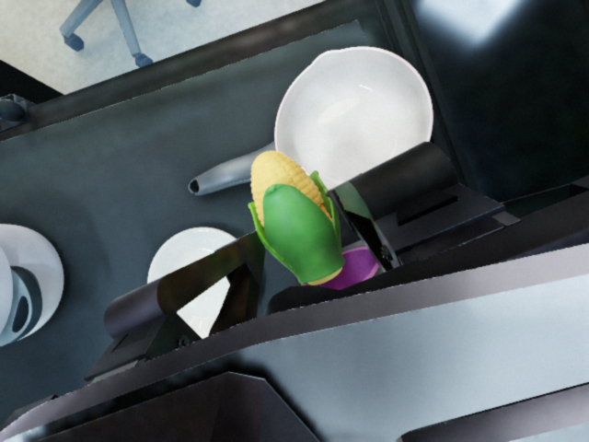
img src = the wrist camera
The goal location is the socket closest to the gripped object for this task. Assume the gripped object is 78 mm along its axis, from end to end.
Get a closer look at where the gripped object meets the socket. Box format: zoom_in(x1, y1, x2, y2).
zoom_in(190, 150, 440, 400)
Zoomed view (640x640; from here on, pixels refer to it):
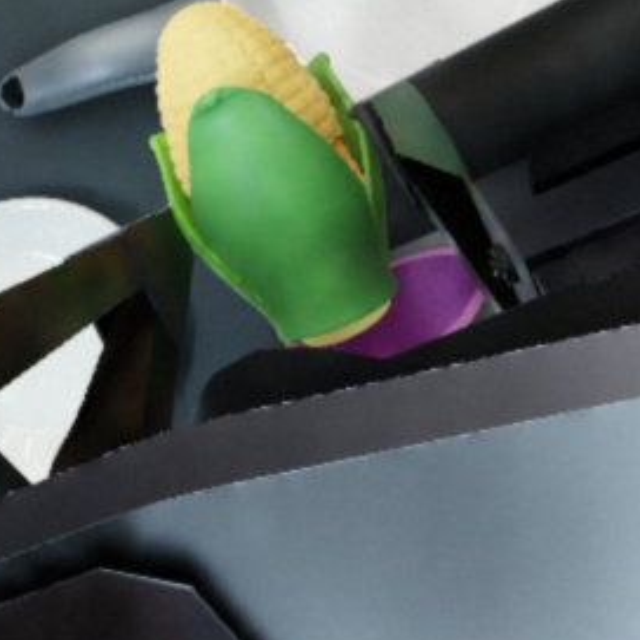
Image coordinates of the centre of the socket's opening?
[387, 307]
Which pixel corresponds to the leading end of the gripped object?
[346, 319]
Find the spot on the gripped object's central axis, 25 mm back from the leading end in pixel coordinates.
[298, 223]
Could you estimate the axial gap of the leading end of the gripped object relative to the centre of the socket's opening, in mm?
3.0
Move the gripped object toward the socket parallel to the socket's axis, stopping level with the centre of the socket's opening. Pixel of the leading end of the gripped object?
[351, 330]
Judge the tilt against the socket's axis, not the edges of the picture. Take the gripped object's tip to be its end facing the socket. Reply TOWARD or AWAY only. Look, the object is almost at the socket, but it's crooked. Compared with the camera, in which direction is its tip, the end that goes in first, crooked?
TOWARD
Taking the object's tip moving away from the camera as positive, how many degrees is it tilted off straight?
-4°
